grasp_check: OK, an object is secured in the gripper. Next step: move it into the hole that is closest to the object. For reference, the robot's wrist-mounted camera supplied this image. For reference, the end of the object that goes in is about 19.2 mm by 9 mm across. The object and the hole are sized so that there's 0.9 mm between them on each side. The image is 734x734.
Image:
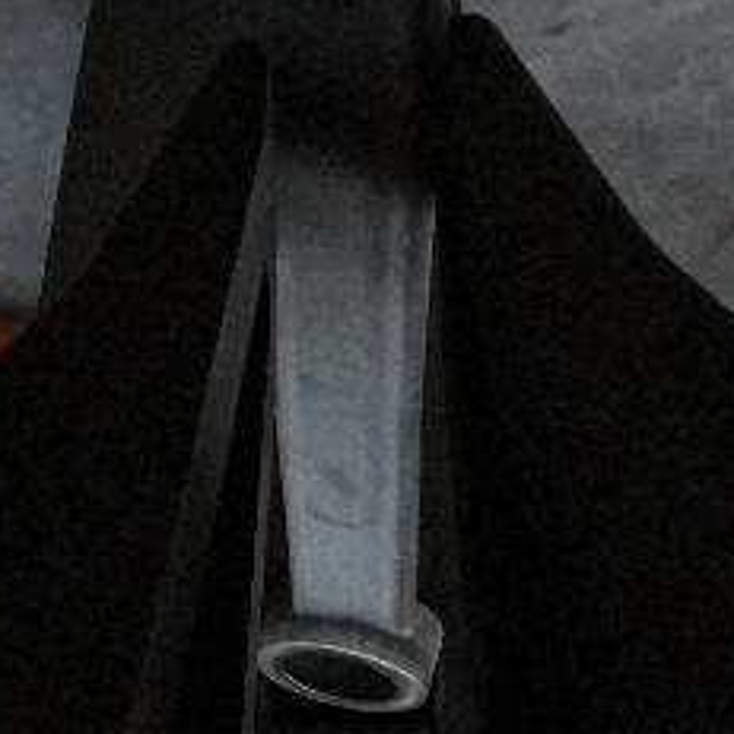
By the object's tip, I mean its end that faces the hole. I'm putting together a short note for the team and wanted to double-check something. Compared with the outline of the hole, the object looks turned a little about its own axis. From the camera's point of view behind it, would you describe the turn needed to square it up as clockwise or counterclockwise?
Counterclockwise
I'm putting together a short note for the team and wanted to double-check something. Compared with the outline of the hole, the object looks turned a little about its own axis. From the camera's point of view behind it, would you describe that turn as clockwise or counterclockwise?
Clockwise
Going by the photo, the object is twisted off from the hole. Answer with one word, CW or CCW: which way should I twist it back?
CCW
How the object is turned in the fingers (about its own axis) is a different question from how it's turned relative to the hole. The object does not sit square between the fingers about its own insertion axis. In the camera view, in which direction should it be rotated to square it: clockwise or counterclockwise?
Counterclockwise
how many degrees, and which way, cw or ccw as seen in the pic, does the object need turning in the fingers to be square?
15° ccw
